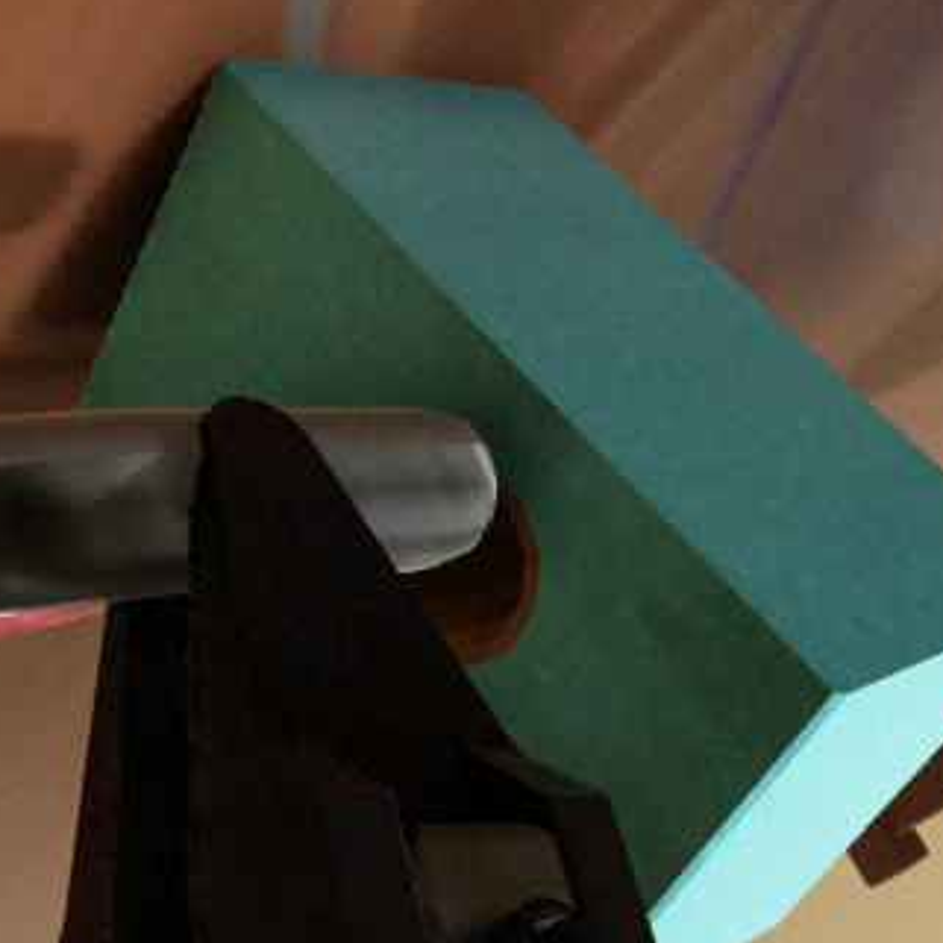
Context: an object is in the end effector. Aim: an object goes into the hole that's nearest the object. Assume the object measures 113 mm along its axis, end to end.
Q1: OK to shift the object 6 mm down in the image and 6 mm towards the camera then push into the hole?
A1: Not yet. That move goes the wrong way. Swing the object's rear end 5 deg down in the image and 3 deg towards the camera, pivoting on its leading end. Shift the object 6 mm down in the image and 6 mm away from the camera. Then guide it straight in.
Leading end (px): [458, 486]
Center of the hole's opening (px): [455, 559]
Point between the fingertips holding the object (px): [199, 433]
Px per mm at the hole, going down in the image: 11.9
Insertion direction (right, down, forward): [0.66, -0.12, 0.74]
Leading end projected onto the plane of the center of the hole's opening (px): [498, 479]
